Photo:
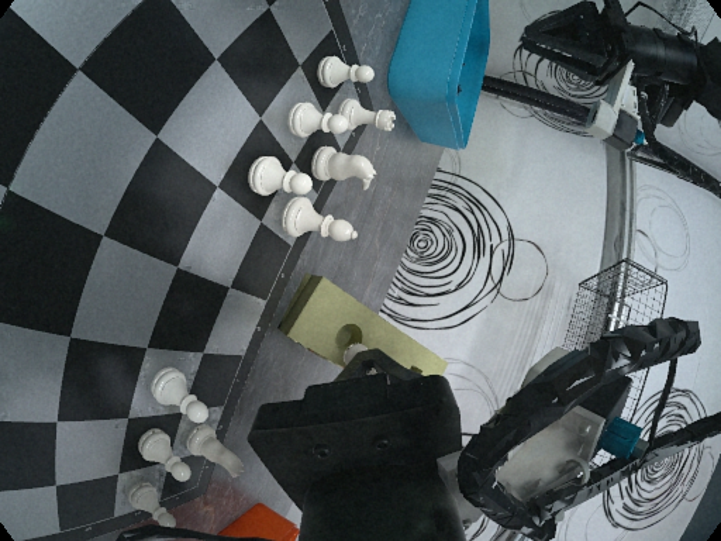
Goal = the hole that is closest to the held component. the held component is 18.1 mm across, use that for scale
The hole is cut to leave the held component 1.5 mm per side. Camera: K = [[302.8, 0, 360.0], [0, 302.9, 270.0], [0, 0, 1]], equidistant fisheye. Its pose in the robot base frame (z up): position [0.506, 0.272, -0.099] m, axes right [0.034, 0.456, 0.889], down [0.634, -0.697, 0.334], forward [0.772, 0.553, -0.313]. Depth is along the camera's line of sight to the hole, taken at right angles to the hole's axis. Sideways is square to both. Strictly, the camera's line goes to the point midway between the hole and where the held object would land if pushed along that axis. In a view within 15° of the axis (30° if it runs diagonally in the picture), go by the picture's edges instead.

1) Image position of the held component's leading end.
[354, 354]
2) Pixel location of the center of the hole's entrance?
[349, 338]
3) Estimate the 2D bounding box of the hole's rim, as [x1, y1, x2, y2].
[335, 323, 362, 352]
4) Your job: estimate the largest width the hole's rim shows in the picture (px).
30 px
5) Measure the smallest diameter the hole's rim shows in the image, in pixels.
26 px
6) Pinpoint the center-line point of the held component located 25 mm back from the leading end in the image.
[373, 368]
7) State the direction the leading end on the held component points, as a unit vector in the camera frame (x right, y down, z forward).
[-0.50, -0.12, 0.86]
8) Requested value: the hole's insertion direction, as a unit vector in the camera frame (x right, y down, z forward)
[-0.49, -0.04, 0.87]
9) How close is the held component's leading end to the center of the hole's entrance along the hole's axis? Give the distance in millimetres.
6.4 mm
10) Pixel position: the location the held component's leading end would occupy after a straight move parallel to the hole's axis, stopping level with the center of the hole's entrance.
[350, 352]
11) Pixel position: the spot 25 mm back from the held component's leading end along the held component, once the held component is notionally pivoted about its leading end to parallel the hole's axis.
[373, 365]
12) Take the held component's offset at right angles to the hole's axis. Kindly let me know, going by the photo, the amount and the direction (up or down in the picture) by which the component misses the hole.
Down, 8.5 mm
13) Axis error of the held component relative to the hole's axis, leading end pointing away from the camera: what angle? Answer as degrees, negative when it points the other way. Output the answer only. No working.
-3
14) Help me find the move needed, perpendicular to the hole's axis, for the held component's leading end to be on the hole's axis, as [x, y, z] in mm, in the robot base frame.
[-7.0, 6.7, -3.5]
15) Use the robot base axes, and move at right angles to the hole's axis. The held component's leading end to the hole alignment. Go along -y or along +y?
+y
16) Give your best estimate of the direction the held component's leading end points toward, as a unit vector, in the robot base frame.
[0.57, 0.33, -0.75]
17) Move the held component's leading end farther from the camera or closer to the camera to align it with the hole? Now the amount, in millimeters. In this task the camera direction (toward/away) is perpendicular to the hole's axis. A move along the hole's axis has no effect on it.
closer, 5.9 mm
